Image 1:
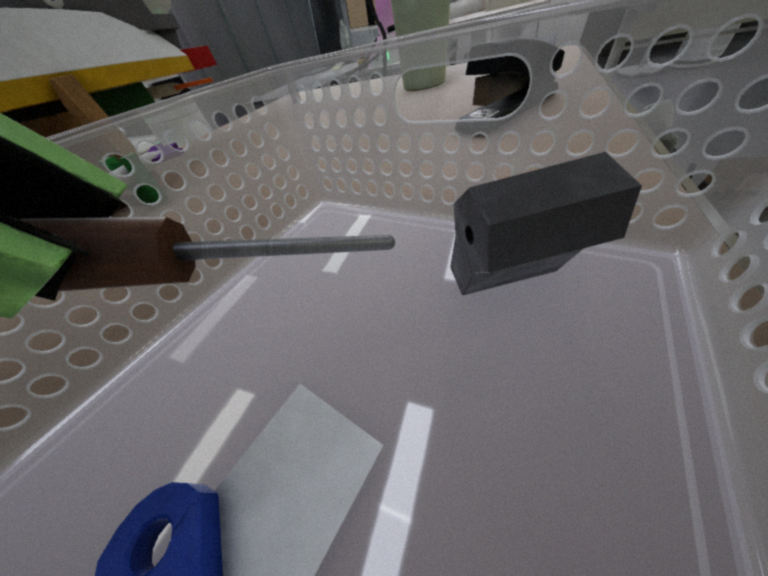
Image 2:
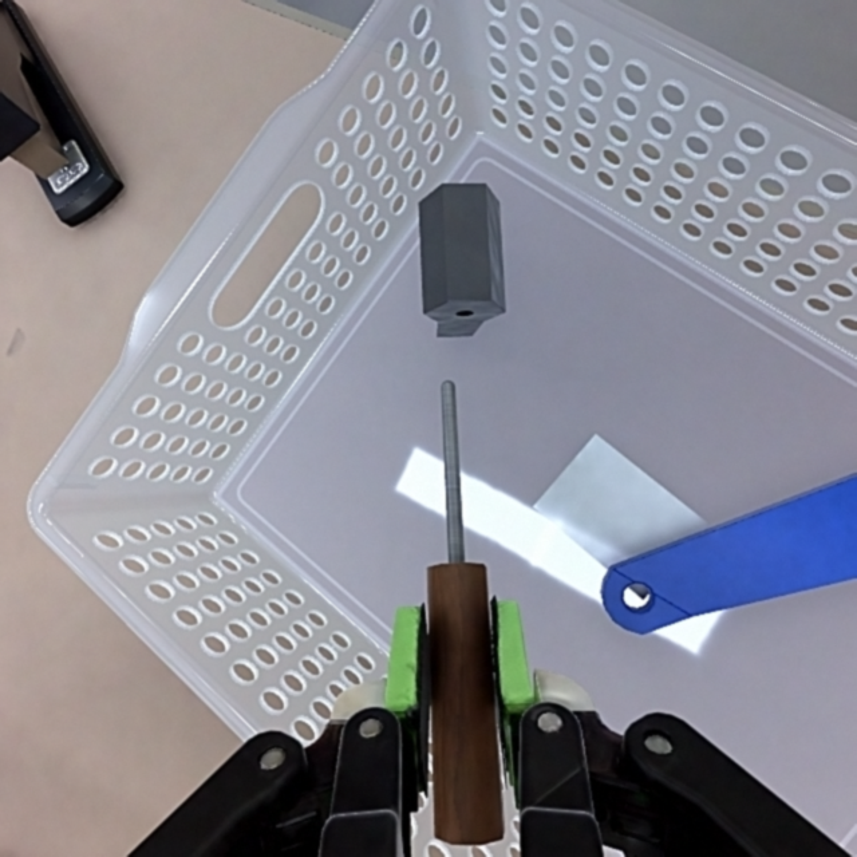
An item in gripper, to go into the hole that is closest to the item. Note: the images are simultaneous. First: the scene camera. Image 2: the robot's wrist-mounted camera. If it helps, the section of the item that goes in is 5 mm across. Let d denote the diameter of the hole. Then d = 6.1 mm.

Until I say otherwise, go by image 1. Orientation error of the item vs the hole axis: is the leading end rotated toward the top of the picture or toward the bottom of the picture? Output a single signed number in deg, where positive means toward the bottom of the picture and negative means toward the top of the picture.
11
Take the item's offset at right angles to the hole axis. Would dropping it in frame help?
Yes
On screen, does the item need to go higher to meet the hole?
No
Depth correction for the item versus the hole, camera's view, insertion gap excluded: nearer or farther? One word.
nearer
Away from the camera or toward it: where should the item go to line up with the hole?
Toward it
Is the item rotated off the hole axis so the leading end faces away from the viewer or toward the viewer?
away
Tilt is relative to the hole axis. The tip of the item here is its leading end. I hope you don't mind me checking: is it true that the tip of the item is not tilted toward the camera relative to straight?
Yes
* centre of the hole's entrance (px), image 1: (469, 235)
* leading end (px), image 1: (394, 242)
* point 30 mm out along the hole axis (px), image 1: (376, 259)
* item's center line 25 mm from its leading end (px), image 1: (317, 245)
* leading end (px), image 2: (447, 380)
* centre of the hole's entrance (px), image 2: (464, 313)
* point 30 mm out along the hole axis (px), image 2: (469, 400)
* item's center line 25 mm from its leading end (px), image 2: (451, 449)
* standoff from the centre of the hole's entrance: 22.6 mm
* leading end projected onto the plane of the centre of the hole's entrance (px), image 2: (444, 316)
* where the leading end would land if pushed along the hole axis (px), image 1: (460, 225)
